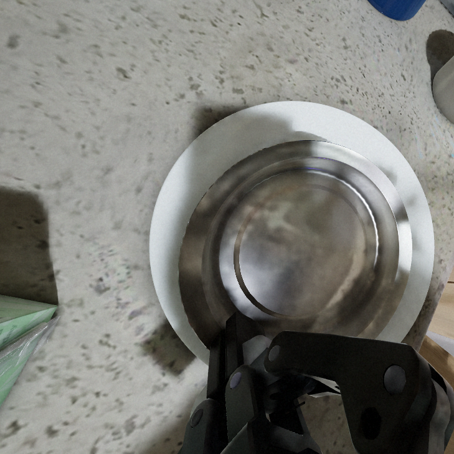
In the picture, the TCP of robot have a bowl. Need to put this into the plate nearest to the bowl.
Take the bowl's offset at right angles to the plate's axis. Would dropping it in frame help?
No

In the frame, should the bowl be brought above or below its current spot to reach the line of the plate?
Above

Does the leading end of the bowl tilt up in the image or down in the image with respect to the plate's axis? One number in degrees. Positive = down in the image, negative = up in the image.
-12.0

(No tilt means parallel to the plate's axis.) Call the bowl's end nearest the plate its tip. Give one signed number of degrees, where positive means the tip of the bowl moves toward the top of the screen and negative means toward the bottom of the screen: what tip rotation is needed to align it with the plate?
-12.0
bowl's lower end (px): (308, 250)
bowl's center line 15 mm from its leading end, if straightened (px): (315, 249)
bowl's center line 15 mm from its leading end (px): (316, 254)
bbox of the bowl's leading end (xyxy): [213, 168, 378, 335]
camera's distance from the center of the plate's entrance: 19.2 cm
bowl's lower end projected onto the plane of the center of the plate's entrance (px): (303, 251)

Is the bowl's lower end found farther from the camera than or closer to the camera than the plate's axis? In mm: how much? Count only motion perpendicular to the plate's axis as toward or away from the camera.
24.8 mm closer

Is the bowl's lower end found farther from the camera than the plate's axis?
no
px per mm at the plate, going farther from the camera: 1.2
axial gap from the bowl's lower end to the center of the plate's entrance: 15.9 mm
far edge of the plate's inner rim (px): (425, 205)
